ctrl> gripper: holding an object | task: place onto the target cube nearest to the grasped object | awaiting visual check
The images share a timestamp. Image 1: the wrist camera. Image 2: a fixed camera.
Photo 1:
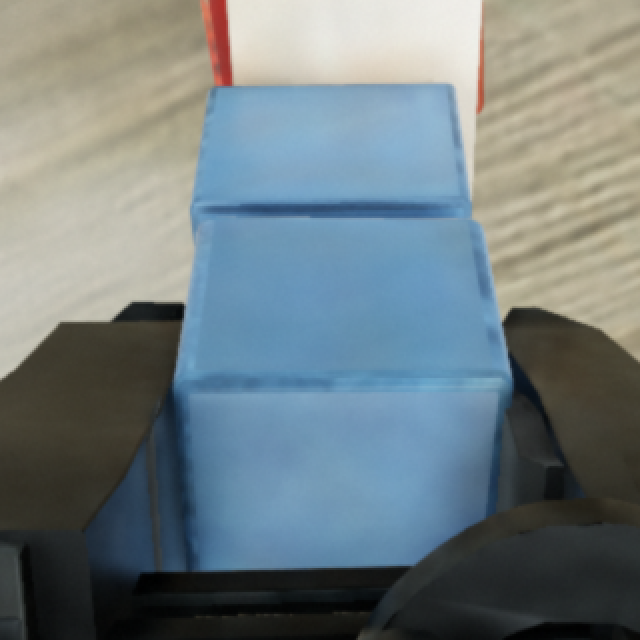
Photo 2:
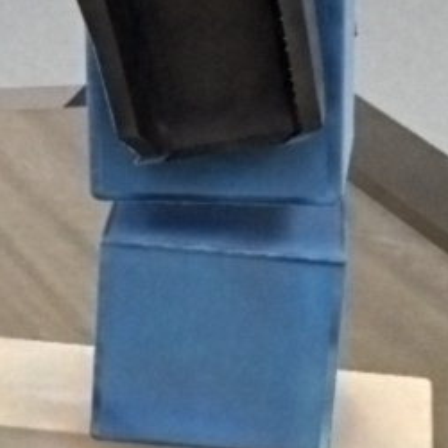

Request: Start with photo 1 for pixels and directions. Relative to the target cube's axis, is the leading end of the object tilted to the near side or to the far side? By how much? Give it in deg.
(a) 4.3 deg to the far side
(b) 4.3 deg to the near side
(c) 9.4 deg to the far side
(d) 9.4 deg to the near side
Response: a

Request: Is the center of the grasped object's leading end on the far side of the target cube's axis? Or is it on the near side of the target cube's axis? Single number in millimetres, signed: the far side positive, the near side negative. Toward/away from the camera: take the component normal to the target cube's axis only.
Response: -0.9

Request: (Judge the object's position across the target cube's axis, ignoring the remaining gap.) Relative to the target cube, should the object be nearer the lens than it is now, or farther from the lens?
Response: Farther

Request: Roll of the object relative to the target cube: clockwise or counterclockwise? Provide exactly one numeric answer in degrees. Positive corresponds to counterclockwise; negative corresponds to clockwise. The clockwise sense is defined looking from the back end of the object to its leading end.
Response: -2.6

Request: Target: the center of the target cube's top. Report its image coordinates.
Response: [335, 318]

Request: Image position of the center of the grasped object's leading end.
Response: [340, 338]

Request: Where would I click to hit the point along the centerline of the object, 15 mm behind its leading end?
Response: [342, 422]

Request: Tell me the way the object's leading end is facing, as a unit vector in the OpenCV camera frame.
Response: [-0.08, -0.59, 0.80]

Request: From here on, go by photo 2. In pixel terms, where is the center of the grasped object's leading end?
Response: [225, 171]

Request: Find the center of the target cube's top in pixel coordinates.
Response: [229, 210]

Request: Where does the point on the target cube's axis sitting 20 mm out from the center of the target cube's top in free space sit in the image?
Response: [240, 55]

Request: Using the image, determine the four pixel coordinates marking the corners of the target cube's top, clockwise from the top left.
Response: [122, 165], [350, 184], [347, 260], [96, 238]

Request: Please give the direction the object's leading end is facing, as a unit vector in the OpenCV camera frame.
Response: [0.01, 0.93, 0.36]

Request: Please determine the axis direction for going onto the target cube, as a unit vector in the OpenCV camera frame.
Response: [-0.06, 0.93, 0.37]

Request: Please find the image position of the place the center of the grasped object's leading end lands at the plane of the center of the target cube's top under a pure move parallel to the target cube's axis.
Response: [223, 208]

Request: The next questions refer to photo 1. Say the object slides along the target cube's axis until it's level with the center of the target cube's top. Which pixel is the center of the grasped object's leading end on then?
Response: [340, 311]

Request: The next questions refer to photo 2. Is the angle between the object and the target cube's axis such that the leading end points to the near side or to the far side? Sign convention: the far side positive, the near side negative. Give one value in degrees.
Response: -0.7
